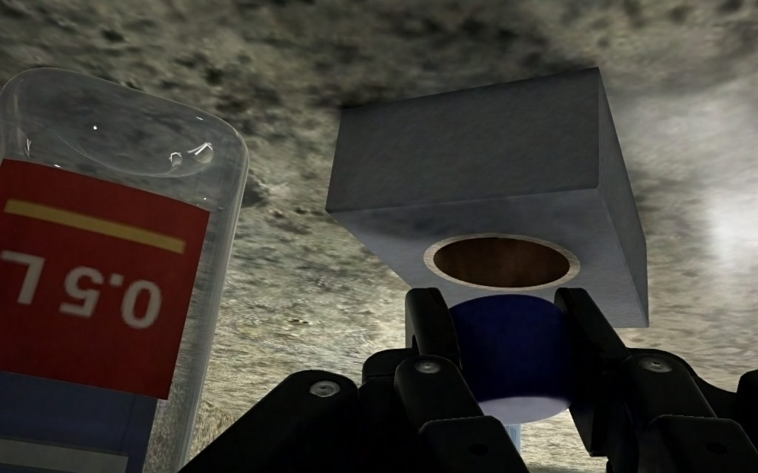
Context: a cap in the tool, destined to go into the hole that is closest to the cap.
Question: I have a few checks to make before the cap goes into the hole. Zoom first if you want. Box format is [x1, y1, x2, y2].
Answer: [370, 180, 630, 440]
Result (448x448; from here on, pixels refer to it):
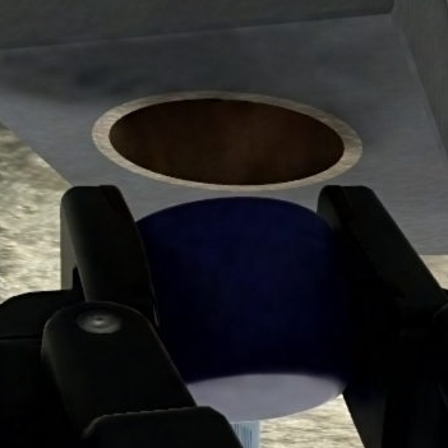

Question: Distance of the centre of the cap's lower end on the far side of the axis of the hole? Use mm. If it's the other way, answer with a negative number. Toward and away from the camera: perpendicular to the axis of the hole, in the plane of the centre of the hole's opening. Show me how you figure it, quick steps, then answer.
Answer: Leading end at x=219, y=235, hole at x=224, y=145
Gap along the axis ≈ 13.2 mm
Pushed straight in, it lands at x=224, y=146
Its miss has a component of 0.6 px to the far side
Scale that way ≈ 2.6 px/mm
Offset = 0.6 / 2.6 = 0.2 mm
=> 0.2

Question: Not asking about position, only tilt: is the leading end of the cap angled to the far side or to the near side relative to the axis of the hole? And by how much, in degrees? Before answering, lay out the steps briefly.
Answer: If it were straight, the cap would be seen about 73° from end-on
It's seen about 69° from end-on
Its back end leans 73 - 69 = 4° to the near side, so its leading end points to the far side
=> 4° to the far side

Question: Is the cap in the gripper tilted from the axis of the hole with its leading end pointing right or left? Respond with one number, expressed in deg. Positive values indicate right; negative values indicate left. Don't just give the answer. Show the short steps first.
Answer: Leading end at x=219, y=235
20 mm back along its center line: x=235, y=379
If it were straight, that would be at x=210, y=381
The difference has a component of 24.4 px right
At about 7.81 px/mm, that's 24.4 / 7.81 = 3.1 mm
Its back end leans asin(3.1 / 20) = 9° that way, so its leading end points left
=> -9
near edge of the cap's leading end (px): x=220, y=192
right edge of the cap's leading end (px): x=330, y=228
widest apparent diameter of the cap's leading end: 221 px
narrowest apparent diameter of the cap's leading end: 79 px
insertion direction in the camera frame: [0.12, -0.91, 0.39]
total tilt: 10°
